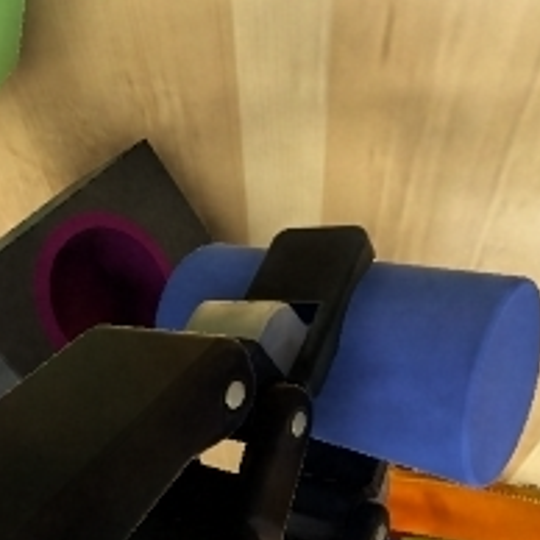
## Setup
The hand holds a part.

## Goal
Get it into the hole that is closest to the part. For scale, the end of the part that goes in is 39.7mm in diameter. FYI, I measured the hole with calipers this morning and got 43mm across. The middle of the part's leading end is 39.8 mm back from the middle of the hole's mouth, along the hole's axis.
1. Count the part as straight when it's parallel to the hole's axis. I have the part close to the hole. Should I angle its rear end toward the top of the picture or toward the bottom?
Top
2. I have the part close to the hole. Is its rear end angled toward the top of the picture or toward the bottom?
Bottom
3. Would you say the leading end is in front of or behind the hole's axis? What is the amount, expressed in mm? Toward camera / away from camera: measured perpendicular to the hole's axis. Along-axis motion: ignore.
4.5 mm in front
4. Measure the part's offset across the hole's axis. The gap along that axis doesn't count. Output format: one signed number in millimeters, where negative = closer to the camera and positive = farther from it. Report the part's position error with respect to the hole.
-4.5
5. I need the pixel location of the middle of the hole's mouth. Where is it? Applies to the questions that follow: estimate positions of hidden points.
[114, 297]
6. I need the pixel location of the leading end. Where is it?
[209, 322]
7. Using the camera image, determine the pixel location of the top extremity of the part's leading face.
[205, 243]
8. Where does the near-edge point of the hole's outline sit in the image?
[52, 315]
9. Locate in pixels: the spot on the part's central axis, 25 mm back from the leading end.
[289, 340]
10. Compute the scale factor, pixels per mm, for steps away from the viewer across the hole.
2.7
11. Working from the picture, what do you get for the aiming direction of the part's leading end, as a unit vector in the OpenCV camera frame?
[-0.77, -0.20, 0.61]
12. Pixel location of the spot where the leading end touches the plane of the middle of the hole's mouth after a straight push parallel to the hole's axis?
[118, 347]
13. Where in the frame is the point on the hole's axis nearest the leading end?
[204, 265]
